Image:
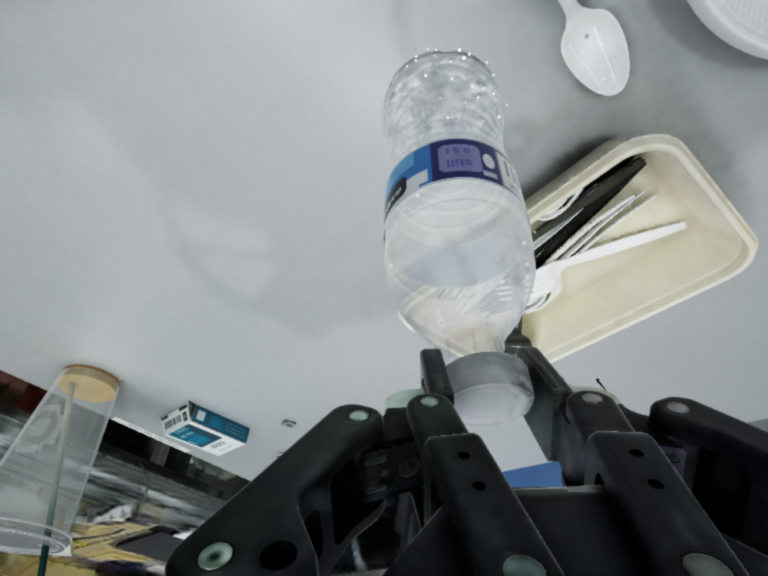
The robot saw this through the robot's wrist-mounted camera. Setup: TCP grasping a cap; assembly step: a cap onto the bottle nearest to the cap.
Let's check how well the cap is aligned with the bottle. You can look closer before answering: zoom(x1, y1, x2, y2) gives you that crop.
zoom(390, 290, 580, 480)
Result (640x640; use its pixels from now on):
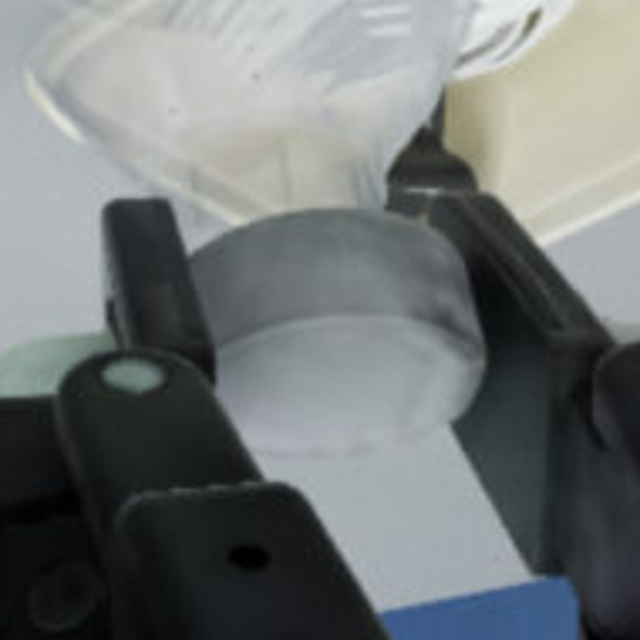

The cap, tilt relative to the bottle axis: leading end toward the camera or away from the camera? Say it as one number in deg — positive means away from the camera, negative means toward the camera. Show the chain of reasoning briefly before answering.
Leading end at (312,285)
10 mm back along its center line: (328,376)
If it were straight, that would be at (324,375)
The difference has a component of 1.0 px away from the camera
At about 5.1 px/mm, that's 1.0 / 5.1 = 0.2 mm
Its rear end leans asin(0.2 / 10) = 1° that way, so its leading end points toward the camera
=> -1

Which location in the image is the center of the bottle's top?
(273,273)

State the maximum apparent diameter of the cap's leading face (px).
302 px

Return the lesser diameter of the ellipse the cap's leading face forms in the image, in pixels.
152 px

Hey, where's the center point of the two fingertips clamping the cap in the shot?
(295,280)

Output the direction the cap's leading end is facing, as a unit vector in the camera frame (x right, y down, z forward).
[-0.02, -0.75, 0.66]

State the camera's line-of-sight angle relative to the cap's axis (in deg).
60°

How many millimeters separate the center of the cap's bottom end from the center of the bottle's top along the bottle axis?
1.7 mm

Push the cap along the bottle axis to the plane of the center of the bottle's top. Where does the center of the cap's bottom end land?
(310,270)
